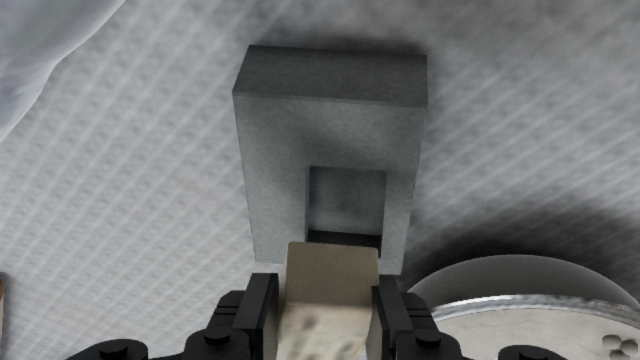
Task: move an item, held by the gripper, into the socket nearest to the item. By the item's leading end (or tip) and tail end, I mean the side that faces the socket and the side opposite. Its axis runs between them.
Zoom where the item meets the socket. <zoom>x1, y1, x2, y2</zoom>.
<zoom>160, 0, 520, 360</zoom>
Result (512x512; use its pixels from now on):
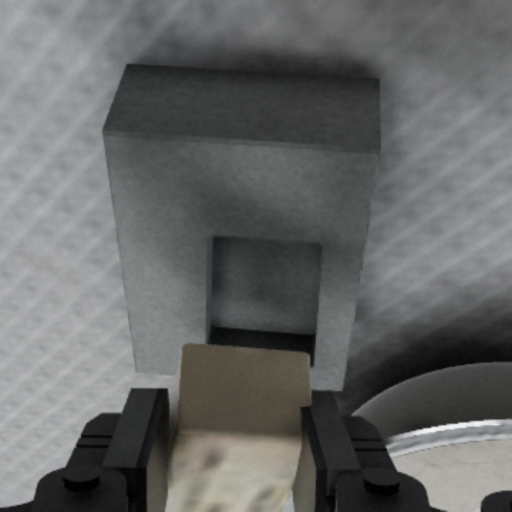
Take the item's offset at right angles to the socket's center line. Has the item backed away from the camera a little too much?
No
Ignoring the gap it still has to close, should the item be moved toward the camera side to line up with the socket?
No
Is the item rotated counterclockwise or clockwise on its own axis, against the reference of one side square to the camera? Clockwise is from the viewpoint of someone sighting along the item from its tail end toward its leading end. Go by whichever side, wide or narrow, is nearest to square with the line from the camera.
clockwise
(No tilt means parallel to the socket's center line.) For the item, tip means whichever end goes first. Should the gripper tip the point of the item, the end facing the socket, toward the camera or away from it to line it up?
Away from it
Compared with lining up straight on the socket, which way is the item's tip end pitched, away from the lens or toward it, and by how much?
Toward the lens, 7°
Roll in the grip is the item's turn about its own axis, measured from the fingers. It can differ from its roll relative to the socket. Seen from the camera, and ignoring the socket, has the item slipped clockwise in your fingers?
Yes
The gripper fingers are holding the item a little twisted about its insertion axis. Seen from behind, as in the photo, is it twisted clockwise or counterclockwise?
Clockwise
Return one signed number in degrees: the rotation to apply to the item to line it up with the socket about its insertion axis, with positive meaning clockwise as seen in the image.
-8
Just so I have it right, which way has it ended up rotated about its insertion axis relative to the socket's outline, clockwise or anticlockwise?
Clockwise
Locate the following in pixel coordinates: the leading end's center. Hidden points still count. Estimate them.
(230, 398)
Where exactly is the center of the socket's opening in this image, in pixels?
(261, 306)
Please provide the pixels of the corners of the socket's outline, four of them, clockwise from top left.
(200, 233), (327, 243), (313, 369), (205, 359)
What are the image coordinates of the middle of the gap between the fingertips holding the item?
(231, 452)
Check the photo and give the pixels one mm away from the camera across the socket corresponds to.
2.9
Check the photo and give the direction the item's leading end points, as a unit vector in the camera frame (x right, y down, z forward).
[0.02, -0.80, 0.60]
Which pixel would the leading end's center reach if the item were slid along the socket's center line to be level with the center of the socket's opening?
(244, 296)
